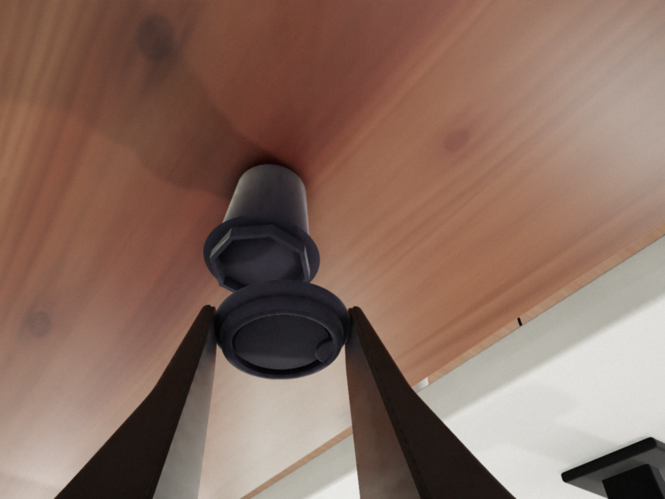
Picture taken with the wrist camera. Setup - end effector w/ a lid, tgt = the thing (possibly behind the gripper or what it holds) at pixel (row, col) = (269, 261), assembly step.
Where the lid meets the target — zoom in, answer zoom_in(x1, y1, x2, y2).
zoom_in(170, 170, 430, 430)
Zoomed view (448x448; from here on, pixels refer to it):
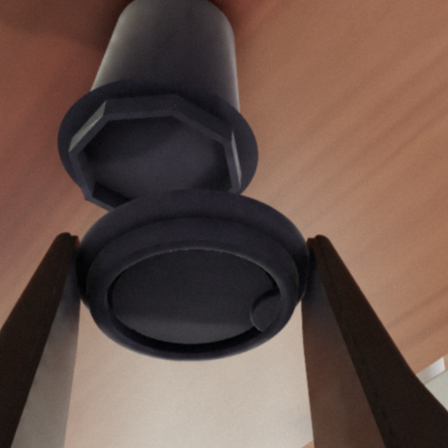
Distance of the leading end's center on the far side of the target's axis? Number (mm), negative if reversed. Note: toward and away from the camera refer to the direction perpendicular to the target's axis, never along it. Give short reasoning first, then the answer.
Leading end at (193, 267), target at (156, 171)
Gap along the axis ≈ 22.7 mm
Pushed straight on, it lands at (203, 162)
Its miss has a component of 14.0 px closer to the camera
Scale that way ≈ 3.99 px/mm
Offset = 14.0 / 3.99 = 3.5 mm
=> -3.5
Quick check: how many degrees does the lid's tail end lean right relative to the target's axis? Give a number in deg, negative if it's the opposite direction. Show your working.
Leading end at (193, 267)
10 mm back along its center line: (193, 322)
If it were straight, that would be at (188, 322)
The difference has a component of 5.1 px right
At about 6.84 px/mm, that's 5.1 / 6.84 = 0.7 mm
Its tail end leans asin(0.7 / 10) = 4° that way, so its leading end points left
=> +4
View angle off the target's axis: 47°
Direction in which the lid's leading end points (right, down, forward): [-0.07, -0.69, 0.72]
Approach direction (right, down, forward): [0.00, -0.69, 0.72]
